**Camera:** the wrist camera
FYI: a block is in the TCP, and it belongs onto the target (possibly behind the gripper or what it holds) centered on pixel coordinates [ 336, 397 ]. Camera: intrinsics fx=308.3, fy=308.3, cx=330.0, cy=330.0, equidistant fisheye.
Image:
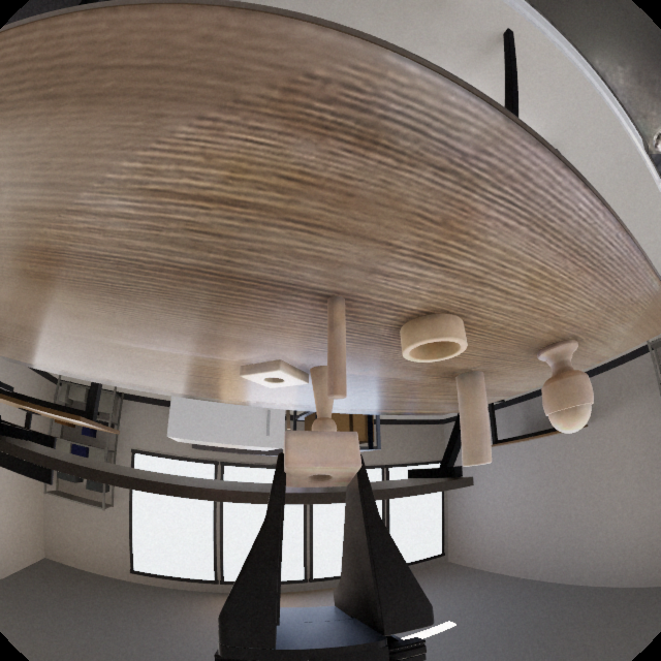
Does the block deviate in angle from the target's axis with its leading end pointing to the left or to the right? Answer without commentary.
left
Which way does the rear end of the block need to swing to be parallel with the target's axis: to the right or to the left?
left
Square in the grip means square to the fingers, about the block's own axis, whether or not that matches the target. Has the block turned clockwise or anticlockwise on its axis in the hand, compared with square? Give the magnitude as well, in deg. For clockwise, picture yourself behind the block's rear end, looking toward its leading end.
0°
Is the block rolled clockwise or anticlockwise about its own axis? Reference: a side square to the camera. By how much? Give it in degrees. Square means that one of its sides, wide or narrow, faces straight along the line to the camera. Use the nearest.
8° clockwise
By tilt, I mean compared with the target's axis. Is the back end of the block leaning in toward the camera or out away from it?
toward
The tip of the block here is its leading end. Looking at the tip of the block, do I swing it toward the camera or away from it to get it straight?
Toward
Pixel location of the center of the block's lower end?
(318, 444)
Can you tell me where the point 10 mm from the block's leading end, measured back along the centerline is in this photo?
(319, 465)
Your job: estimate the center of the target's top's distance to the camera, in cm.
13.8 cm
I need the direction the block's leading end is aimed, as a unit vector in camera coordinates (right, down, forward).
[-0.07, -0.71, 0.70]
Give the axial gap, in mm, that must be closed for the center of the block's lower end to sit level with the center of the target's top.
21.0 mm
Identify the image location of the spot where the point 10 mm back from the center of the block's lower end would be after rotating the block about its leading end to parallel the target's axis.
(317, 467)
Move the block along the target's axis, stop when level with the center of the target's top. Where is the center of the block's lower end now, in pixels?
(318, 398)
